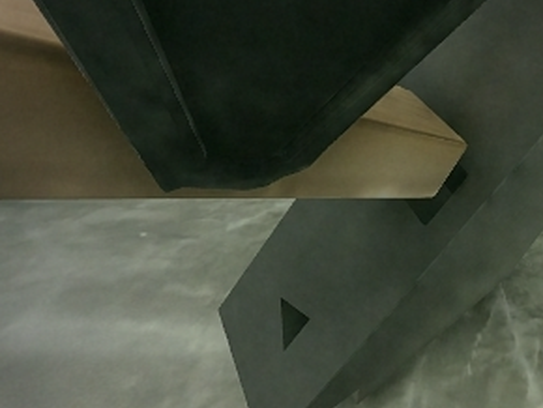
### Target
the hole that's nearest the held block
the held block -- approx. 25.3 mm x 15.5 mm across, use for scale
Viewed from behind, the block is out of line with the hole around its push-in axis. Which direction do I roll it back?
Clockwise
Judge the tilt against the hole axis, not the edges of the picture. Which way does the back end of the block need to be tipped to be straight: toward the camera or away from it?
The back end needs to be tipped toward the camera.
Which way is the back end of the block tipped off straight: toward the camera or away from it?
The back end is tipped away from the camera.
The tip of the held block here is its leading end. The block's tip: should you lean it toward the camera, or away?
away
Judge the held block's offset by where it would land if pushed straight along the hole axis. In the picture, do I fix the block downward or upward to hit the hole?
Fix it downward in the picture.
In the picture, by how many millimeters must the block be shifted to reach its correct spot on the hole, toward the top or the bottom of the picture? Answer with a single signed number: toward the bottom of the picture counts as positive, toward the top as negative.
+6 mm
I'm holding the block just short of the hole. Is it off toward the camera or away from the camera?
It's off toward the camera.
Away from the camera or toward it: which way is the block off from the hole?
toward
